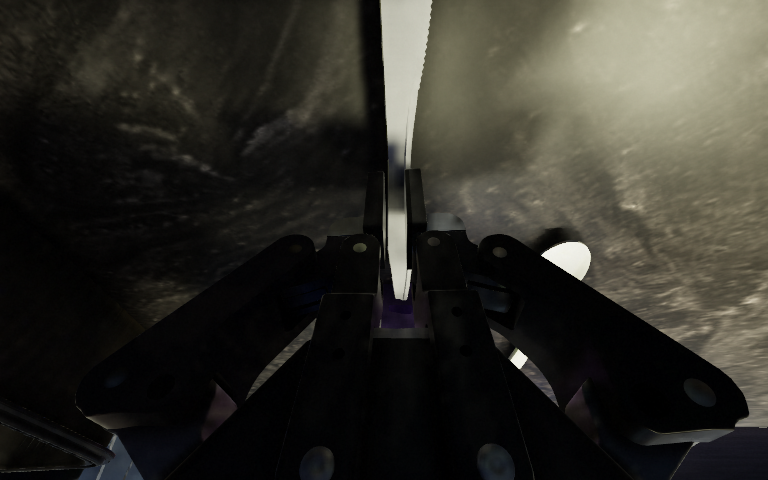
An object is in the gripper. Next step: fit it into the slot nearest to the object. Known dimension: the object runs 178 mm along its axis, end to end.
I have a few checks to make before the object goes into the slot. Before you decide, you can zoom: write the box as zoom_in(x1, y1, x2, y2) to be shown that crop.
zoom_in(350, 260, 450, 360)
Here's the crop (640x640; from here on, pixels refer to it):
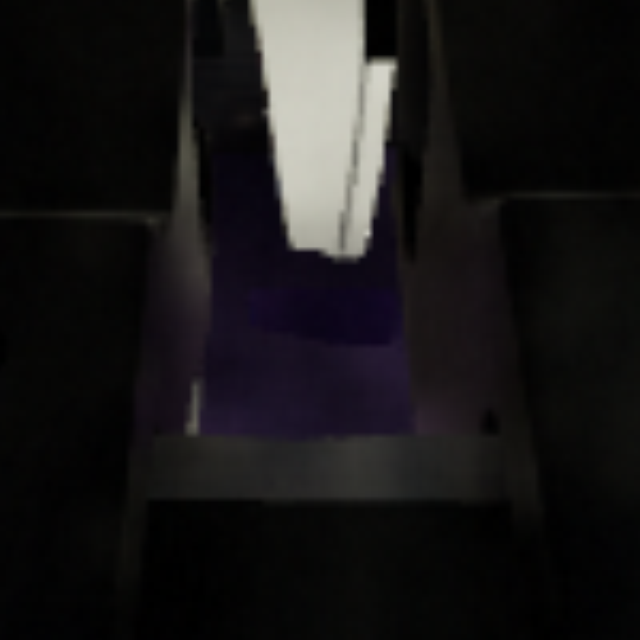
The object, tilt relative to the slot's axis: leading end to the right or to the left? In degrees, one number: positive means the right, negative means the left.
-0.7
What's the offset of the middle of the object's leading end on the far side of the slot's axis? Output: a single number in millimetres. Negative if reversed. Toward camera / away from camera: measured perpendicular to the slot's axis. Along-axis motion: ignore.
0.3
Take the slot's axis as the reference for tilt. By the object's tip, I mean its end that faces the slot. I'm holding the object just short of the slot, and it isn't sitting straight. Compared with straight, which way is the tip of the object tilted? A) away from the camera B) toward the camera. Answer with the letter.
B
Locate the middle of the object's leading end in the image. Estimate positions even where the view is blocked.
[326, 245]
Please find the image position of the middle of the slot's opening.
[321, 316]
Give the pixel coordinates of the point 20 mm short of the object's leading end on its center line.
[326, 73]
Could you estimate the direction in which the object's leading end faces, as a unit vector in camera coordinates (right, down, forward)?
[0.03, 0.81, 0.59]
